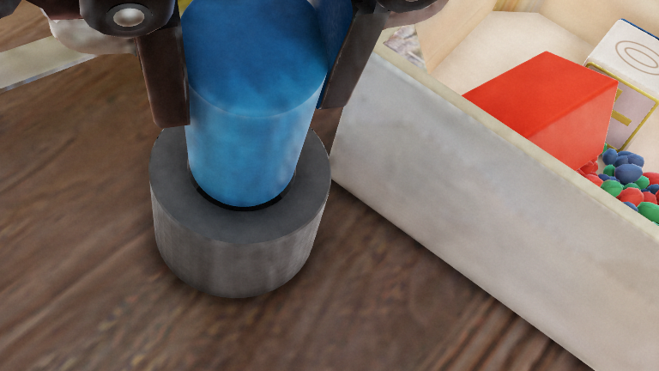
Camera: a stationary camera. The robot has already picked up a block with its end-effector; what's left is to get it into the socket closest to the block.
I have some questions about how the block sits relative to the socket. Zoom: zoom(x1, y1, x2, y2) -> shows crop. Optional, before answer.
zoom(110, 0, 410, 300)
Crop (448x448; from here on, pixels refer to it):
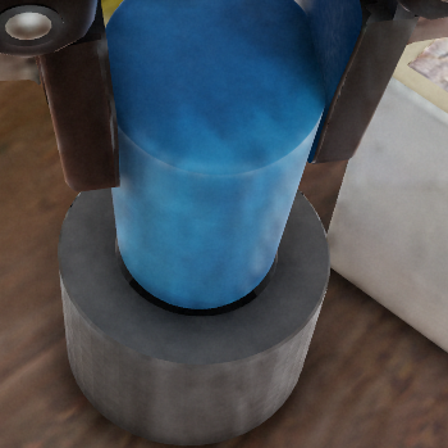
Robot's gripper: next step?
Swing the block's back end 16° away from the viewer, pivoting on its lower end. Then push it straight in.
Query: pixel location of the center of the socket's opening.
[197, 247]
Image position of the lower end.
[198, 233]
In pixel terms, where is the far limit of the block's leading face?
[206, 160]
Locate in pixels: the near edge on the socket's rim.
[190, 316]
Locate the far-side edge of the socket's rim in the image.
[204, 184]
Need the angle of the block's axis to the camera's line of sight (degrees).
21°
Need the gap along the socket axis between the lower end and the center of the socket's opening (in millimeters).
4.7 mm
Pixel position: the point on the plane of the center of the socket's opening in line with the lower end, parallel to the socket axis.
[197, 248]
